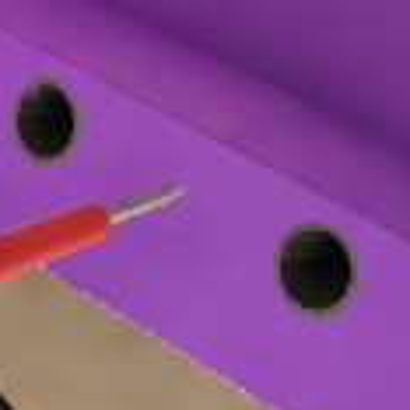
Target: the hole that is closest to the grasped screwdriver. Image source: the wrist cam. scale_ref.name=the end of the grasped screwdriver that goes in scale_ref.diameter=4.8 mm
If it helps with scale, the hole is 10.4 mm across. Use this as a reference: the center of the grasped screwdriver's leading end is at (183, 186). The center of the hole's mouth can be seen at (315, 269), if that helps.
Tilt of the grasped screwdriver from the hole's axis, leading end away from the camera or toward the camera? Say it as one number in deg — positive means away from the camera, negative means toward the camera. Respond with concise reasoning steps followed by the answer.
If it were straight, the grasped screwdriver would be seen about 36° from end-on
It's seen about 30° from end-on
Its tail end leans 36 - 30 = 6° toward the camera, so its leading end points away from the camera
Answer: 6
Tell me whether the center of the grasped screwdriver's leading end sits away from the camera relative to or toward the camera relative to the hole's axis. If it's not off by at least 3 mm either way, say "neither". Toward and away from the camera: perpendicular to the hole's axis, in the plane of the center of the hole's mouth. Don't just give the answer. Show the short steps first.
Leading end at (183, 186), hole at (315, 269)
Gap along the axis ≈ 12.4 mm
Pushed straight in, it lands at (239, 181)
Its miss has a component of 64.1 px away from the camera
Scale that way ≈ 6.66 px/mm
Offset = 64.1 / 6.66 = 9.6 mm
Answer: Away
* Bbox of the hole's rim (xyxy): [279, 229, 351, 310]
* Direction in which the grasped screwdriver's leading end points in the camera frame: [0.55, -0.23, 0.80]
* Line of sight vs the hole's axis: 32 degrees
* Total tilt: 10 degrees
